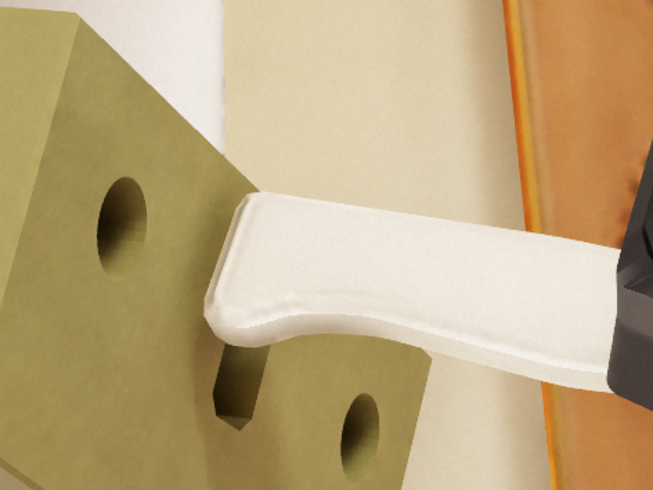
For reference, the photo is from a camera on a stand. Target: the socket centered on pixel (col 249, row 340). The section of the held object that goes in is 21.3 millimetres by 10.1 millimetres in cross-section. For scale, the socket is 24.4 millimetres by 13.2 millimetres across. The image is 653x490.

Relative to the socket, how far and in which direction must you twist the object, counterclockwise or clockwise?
Twist it 10° counterclockwise.
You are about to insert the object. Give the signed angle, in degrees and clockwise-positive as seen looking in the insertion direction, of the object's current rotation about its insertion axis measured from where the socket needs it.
+10°
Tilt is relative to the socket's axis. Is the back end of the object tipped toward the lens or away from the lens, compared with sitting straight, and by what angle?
Away from the lens, 7°
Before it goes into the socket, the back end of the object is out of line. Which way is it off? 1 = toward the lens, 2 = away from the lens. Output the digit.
2
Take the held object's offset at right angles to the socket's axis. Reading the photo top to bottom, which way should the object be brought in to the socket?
Toward the bottom
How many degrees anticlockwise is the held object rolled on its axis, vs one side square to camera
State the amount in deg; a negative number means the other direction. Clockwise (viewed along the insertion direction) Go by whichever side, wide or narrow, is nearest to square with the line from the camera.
-27
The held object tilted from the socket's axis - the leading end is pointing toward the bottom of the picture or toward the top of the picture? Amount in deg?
up, 4 deg
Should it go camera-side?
No.
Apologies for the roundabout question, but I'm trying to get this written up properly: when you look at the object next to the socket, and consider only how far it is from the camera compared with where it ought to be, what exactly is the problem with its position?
It's too close to the camera
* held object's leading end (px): (225, 263)
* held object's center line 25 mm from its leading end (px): (403, 294)
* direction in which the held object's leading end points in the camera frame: [-0.95, -0.16, 0.29]
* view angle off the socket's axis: 64 deg
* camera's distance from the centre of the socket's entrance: 54.3 cm
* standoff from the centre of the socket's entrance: 2 mm
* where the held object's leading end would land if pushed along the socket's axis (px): (213, 262)
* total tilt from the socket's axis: 8 deg
